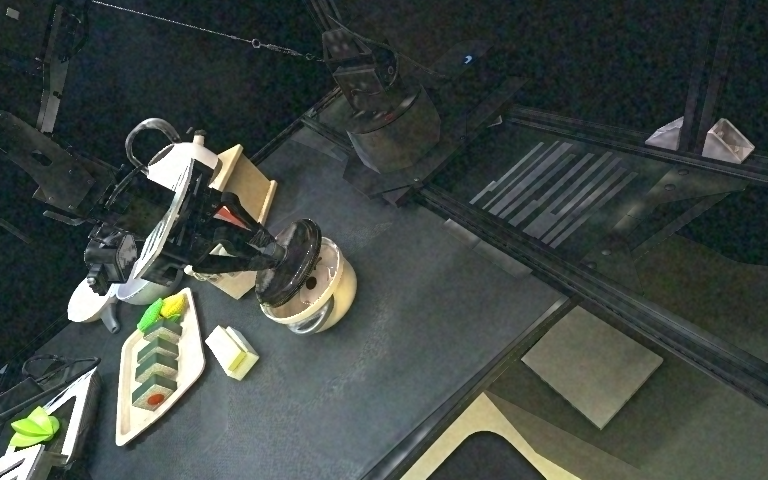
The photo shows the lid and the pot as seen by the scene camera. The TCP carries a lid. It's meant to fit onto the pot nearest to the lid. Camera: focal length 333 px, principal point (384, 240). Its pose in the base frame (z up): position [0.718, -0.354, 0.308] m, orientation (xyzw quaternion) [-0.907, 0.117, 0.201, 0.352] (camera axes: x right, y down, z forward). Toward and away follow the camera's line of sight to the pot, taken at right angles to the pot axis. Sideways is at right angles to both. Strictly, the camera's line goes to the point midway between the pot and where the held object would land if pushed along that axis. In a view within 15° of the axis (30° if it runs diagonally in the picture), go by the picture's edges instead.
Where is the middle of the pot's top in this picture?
(298, 275)
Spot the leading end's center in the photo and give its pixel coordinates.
(289, 262)
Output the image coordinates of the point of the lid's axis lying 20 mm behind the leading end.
(275, 255)
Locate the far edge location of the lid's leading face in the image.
(275, 248)
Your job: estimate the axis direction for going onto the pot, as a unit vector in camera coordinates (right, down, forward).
[0.45, 0.59, 0.67]
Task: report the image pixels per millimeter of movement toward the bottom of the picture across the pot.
0.9
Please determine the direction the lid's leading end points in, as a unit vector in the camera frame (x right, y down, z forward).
[0.65, 0.46, 0.61]
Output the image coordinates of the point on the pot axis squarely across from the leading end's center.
(290, 268)
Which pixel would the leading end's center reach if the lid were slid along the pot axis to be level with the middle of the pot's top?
(297, 268)
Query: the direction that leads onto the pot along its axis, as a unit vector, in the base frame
[0.00, 0.00, -1.00]
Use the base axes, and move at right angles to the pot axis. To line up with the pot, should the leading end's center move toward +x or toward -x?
+x
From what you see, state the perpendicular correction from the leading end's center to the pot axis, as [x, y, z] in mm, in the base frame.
[2.8, -10.7, 0.0]
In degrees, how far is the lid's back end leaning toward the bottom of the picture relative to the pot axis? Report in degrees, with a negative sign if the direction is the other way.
12
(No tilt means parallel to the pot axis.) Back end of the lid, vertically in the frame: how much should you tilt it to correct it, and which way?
12°, up
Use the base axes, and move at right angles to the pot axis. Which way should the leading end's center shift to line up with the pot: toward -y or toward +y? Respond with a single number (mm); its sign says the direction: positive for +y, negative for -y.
-10.7
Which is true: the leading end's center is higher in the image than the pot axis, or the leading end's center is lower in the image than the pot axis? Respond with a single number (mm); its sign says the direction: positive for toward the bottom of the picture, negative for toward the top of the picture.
-4.8
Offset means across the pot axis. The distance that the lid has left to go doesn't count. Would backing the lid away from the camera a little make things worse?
Yes
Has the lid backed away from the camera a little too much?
Yes
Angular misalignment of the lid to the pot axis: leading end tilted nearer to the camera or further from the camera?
Nearer
